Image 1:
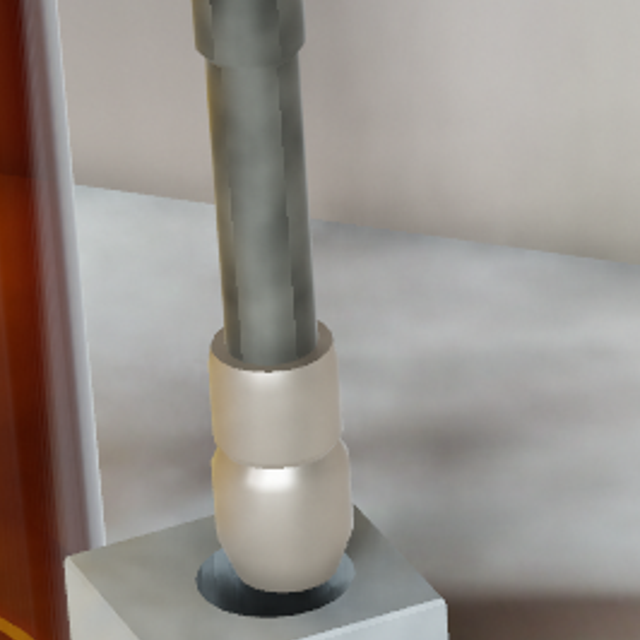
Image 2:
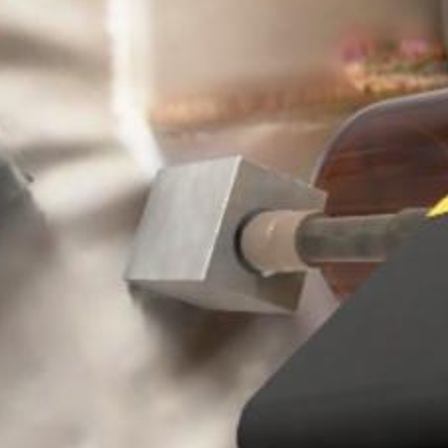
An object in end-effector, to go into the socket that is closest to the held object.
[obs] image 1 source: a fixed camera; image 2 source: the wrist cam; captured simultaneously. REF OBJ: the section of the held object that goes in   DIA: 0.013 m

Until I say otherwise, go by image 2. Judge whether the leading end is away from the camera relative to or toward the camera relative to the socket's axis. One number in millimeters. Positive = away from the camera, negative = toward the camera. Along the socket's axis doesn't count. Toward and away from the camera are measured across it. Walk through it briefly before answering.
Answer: Image 2: leading end at (257, 242), socket at (263, 241)
Image 1: leading end at (288, 574), socket at (275, 575)
Let g be the gap along the axis, d the offset away from image 2's camera, and s the offset downward in image 2
s ≈ 0.0 mm
In image 2 it looks -1.2 mm out along the axis: 0.49 g + 0.87 d = -1.2
In image 1 it looks 0.0 mm out along the axis: 0.85 g + 0.39 d + 0.35 s = 0.0
Solving: g = 0.9 mm, d = -1.9 mm
Answer: -1.9

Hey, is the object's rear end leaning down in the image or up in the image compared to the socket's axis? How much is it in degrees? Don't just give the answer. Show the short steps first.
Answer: Leading end at (257, 242)
50 mm back along its center line: (384, 238)
If it were straight, that would be at (384, 236)
The difference has a component of 1.2 px down in the image
At about 5.33 px/mm, that's 1.2 / 5.33 = 0.2 mm
Its rear end leans asin(0.2 / 50) = 0° that way
Answer: 0°

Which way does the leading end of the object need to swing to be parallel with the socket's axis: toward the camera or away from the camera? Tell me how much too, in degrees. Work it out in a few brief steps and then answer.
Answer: If it were straight, the object would be seen about 29° from end-on
It's seen about 29° from end-on
Its rear end leans 29 - 29 = 0°
Answer: 0°

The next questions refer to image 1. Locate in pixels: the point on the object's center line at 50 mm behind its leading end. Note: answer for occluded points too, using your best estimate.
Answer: (255, 114)

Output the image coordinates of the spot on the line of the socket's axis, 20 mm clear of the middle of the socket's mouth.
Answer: (261, 396)

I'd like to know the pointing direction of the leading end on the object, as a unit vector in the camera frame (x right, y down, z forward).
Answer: [0.08, 0.87, 0.49]

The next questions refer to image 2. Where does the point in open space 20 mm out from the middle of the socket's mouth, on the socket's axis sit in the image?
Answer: (308, 240)

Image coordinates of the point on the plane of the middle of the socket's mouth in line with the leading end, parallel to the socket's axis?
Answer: (255, 242)

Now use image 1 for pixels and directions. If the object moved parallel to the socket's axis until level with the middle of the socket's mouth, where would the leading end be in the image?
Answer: (288, 582)

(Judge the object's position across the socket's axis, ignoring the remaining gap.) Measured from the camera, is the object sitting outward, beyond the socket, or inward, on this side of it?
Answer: Inward
